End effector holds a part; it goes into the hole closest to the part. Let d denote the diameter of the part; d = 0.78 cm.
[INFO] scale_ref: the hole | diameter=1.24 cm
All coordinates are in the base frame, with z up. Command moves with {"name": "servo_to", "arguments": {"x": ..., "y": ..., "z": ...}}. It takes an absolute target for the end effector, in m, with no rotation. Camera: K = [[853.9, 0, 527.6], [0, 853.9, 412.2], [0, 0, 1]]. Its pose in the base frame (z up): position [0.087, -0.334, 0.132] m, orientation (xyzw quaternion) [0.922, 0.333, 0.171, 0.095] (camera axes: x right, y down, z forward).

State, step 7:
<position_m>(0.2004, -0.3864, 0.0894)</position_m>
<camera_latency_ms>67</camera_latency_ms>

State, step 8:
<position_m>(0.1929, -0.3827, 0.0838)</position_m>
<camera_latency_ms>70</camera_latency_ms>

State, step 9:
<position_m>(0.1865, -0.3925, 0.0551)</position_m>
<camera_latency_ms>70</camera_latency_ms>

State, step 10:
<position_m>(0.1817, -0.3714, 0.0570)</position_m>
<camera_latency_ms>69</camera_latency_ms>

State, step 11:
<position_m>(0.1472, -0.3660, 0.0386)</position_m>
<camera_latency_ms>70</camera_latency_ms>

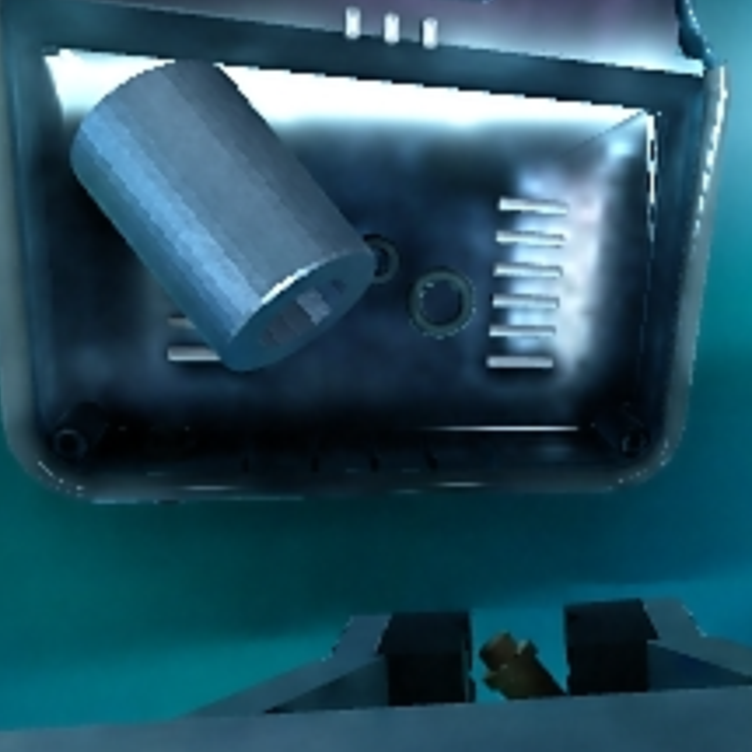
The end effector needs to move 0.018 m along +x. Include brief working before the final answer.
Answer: Now at (0.1472, -0.3660, 0.0386)
Move by (0.0180, 0.0000, 0.0000)
x: 0.1472 + 0.0180 = 0.1652
y: -0.3660 + 0.0000 = -0.3660
z: 0.0386 + 0.0000 = 0.0386
So: {"name": "servo_to", "arguments": {"x": 0.1652, "y": -0.3660, "z": 0.0386}}
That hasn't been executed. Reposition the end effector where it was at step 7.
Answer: {"name": "servo_to", "arguments": {"x": 0.2004, "y": -0.3864, "z": 0.0894}}
